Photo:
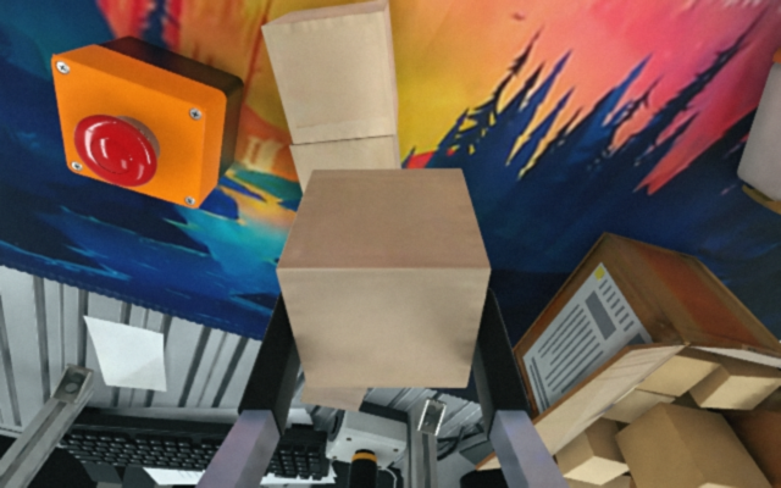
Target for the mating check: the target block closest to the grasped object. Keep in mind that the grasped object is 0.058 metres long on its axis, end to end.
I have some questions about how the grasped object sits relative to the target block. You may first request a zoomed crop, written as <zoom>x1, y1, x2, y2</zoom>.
<zoom>200, 10, 660, 470</zoom>
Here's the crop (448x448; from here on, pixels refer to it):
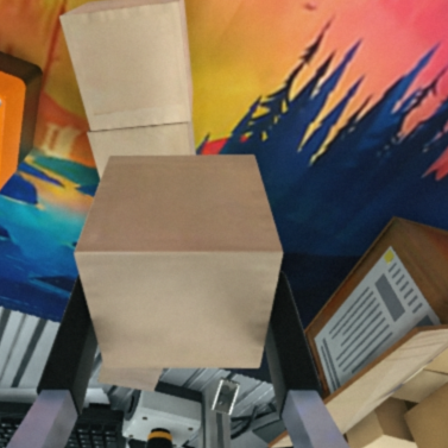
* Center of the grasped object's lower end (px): (182, 213)
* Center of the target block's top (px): (145, 173)
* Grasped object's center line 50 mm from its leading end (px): (180, 299)
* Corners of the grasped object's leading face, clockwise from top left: (108, 154), (254, 153), (242, 260), (125, 261)
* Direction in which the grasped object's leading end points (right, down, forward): [0.01, -0.62, 0.78]
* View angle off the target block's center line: 30 deg
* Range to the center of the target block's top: 23.1 cm
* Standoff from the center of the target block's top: 64.9 mm
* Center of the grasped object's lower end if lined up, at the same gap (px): (129, 239)
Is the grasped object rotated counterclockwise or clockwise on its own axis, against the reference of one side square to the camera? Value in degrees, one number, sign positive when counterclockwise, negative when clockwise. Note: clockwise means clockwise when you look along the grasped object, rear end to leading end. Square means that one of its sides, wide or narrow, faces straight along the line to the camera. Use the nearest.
2
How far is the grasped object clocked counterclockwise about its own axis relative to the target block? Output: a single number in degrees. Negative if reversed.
-6
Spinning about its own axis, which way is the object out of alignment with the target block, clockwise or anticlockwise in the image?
It's out clockwise.
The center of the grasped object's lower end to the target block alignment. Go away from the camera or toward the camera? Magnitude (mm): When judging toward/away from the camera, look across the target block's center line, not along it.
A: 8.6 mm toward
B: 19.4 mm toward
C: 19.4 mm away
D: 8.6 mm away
C
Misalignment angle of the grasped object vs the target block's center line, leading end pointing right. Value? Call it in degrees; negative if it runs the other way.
-1
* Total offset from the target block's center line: 29.6 mm
